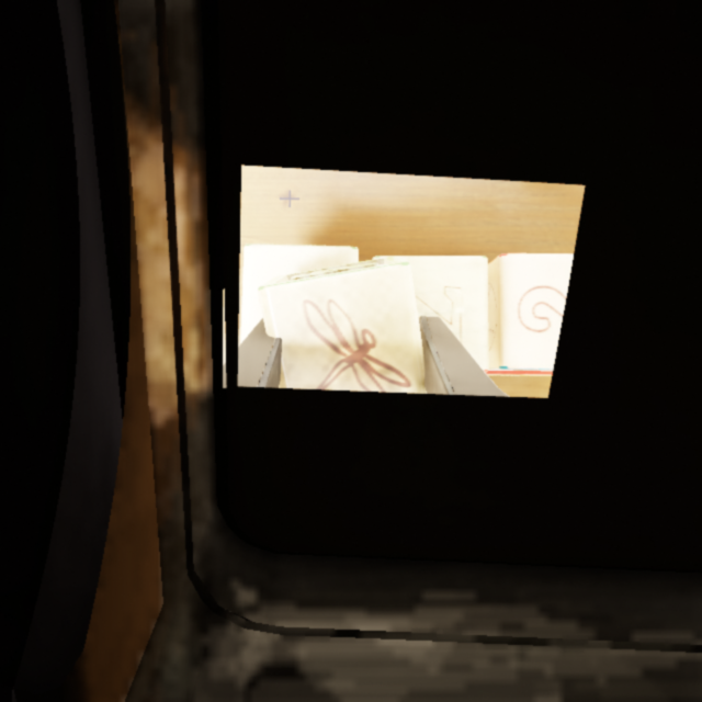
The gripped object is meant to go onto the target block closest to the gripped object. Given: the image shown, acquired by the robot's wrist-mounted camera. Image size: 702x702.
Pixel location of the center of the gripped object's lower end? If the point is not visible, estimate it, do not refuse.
(346,326)
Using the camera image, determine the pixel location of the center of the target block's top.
(298,302)
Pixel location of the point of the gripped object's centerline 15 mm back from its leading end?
(346,337)
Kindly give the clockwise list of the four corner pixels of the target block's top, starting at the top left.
(244,242), (357,245), (354,363), (240,360)
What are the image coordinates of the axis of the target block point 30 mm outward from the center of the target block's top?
(286,283)
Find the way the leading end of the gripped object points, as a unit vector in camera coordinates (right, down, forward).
[-0.01, -0.20, 0.98]
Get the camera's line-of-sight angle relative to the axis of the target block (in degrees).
9
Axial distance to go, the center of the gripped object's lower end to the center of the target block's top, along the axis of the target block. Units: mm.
Can't tell exactly when looking along the axis: probably 3 to 19 mm. A side view would settle it.
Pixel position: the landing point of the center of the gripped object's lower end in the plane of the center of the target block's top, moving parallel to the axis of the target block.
(346,328)
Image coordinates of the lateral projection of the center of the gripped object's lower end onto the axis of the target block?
(297,299)
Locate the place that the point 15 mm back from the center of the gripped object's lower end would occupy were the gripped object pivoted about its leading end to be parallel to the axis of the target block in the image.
(346,320)
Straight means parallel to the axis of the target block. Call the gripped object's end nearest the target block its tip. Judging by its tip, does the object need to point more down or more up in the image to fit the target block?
down
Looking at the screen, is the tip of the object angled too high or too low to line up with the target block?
Too high
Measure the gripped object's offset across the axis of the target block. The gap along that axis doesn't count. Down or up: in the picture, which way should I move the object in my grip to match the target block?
up
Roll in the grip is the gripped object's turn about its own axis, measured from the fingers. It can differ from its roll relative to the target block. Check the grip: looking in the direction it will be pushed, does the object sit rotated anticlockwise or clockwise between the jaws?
It sits rotated anticlockwise between the jaws.
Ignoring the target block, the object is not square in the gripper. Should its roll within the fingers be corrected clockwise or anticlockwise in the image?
Clockwise
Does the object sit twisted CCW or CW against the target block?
It sits twisted 11° CCW.
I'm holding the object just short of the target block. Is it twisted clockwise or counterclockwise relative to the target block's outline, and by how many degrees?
Counterclockwise, 11 degrees.
